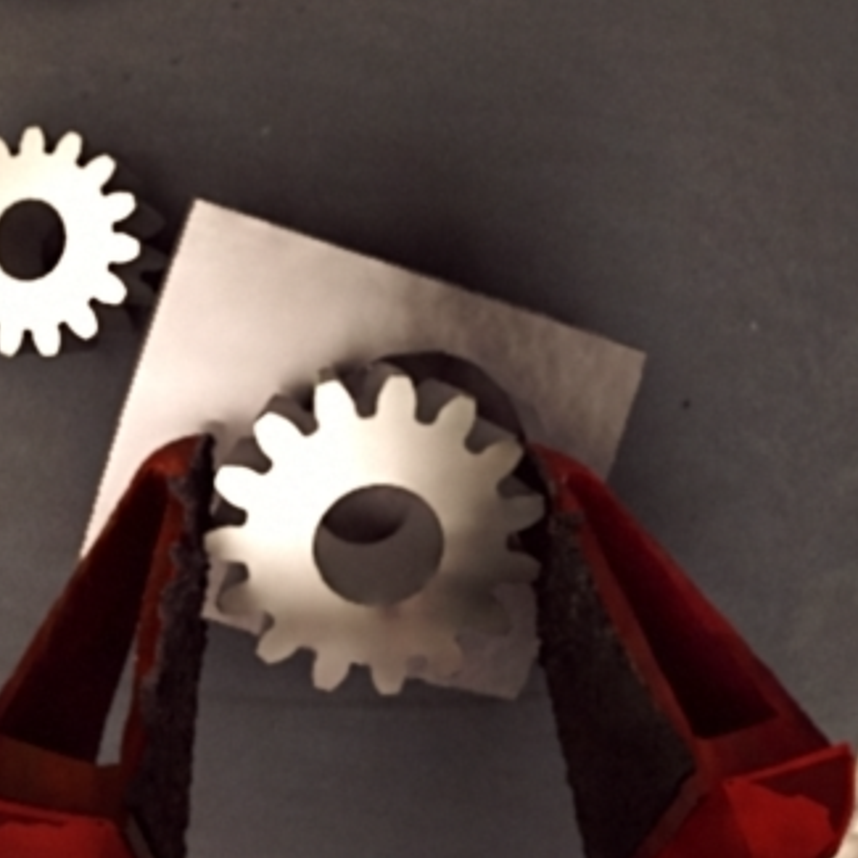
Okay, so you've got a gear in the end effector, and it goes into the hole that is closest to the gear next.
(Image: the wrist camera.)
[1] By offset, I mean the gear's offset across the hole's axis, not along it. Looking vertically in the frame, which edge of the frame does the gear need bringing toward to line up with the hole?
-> The top edge
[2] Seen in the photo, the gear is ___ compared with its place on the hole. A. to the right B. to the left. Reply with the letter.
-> B
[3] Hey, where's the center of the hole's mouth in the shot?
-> [424, 485]
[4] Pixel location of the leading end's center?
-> [363, 497]
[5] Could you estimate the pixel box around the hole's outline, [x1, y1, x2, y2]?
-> [289, 350, 553, 608]
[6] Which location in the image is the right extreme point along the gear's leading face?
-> [497, 492]
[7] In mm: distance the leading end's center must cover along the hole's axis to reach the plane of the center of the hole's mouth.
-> 2.5 mm
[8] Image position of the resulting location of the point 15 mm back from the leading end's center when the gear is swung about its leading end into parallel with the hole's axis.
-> [371, 524]
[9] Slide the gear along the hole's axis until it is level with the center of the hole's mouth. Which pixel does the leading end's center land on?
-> [362, 493]
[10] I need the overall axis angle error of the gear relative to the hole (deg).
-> 1
